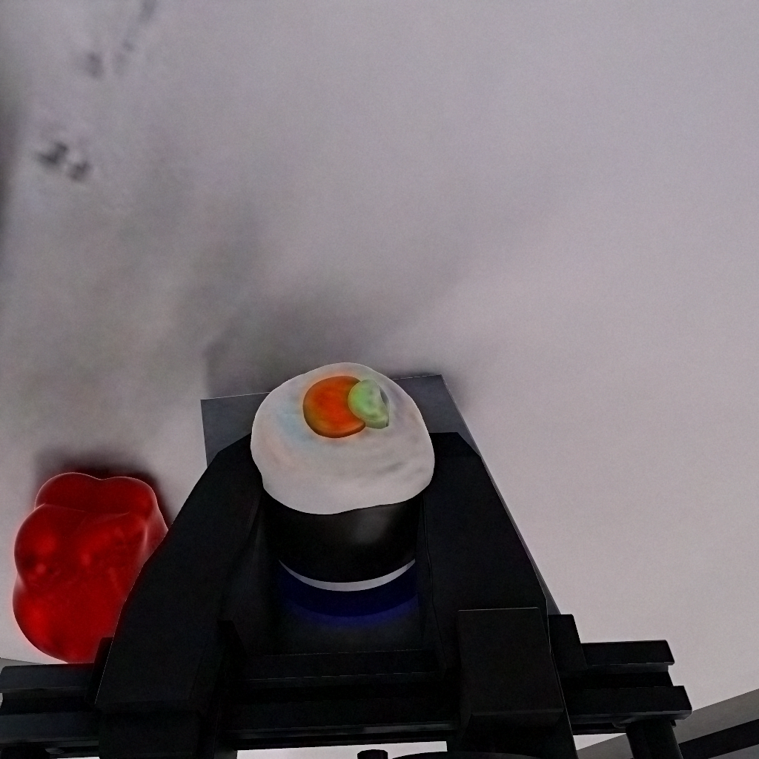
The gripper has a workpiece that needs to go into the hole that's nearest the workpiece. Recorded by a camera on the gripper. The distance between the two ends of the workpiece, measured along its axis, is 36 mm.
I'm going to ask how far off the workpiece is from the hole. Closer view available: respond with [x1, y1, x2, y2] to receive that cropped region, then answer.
[170, 360, 490, 680]
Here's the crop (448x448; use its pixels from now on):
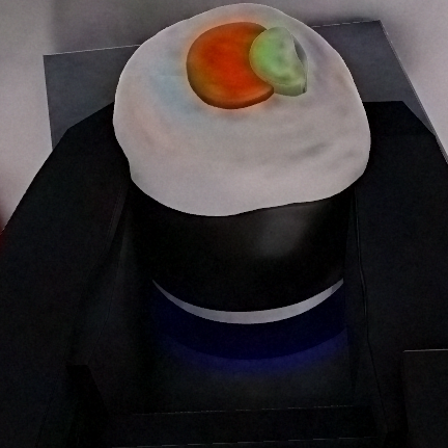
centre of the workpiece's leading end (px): [250, 231]
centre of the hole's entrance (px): [250, 251]
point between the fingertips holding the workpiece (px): [243, 156]
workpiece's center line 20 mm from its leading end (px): [246, 149]
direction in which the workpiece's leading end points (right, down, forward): [-0.01, 0.74, 0.67]
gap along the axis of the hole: 2.5 mm
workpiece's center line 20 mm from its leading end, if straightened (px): [264, 153]
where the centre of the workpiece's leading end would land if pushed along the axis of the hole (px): [248, 239]
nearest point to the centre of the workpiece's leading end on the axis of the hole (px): [251, 242]

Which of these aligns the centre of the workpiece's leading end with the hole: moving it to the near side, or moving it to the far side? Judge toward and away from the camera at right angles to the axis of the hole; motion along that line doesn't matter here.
near side

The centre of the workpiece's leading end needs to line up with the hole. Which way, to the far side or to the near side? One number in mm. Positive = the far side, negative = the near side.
-2.0

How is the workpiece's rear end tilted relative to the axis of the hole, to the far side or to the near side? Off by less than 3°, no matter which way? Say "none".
none

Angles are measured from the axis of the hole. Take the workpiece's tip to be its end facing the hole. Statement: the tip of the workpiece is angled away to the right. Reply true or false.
true

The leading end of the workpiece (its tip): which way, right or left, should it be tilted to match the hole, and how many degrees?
Left, 7.6°
